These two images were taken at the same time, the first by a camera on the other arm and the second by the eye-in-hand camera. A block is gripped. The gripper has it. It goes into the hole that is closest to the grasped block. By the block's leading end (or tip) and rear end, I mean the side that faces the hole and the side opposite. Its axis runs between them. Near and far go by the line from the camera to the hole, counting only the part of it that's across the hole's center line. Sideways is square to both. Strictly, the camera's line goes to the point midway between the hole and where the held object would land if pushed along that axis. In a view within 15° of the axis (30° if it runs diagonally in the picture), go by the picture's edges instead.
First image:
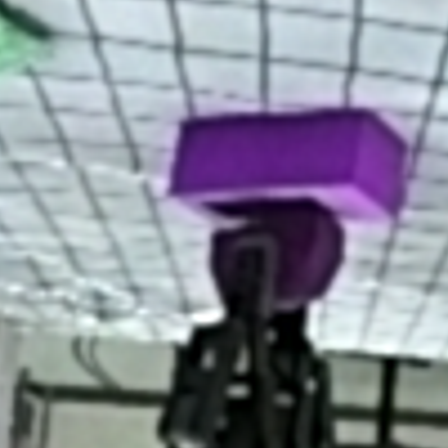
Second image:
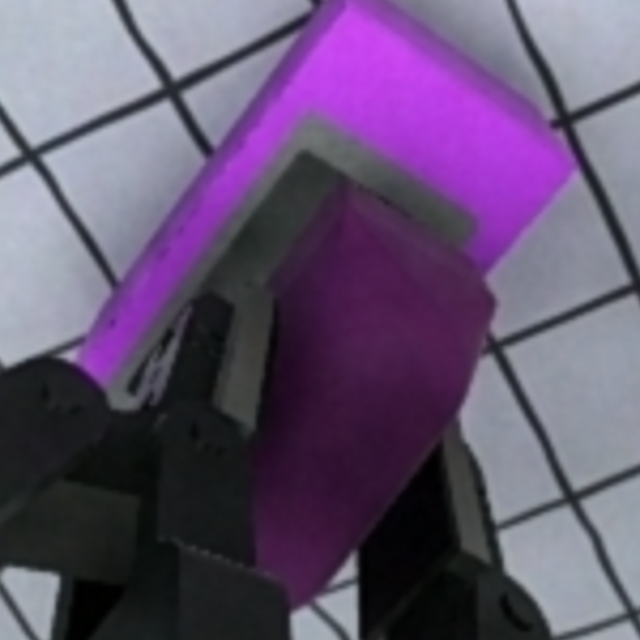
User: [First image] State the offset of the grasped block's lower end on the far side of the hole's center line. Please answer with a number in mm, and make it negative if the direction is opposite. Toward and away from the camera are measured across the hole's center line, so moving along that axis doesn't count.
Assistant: 5.1
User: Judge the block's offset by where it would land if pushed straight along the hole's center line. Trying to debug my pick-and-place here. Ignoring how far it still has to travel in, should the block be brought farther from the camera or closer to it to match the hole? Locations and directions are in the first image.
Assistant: Closer
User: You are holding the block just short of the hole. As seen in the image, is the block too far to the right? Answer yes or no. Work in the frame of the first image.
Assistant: Yes
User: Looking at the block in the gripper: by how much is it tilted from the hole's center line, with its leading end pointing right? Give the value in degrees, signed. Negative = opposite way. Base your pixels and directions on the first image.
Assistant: -6
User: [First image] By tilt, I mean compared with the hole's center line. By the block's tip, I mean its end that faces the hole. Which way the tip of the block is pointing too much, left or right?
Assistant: It points too much to the left.
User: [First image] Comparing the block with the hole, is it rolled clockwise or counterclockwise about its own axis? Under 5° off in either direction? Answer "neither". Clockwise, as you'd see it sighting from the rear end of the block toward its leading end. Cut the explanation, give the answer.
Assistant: neither
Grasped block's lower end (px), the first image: [277, 228]
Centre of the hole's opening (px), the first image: [268, 208]
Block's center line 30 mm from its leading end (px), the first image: [276, 289]
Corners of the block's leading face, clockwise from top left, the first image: [208, 230], [318, 208], [347, 227], [240, 247]
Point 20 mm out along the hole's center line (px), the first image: [262, 249]
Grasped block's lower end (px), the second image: [315, 350]
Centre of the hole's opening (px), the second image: [277, 316]
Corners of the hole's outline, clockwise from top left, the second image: [304, 144], [446, 240], [254, 469], [119, 388]
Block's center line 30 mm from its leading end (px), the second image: [325, 444]
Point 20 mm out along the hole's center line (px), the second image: [269, 378]
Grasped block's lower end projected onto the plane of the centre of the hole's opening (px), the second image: [316, 327]
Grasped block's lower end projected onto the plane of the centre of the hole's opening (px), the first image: [280, 212]
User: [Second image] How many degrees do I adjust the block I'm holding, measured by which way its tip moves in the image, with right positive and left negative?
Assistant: 4°
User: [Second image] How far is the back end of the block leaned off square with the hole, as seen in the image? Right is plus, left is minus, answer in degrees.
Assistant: 4°
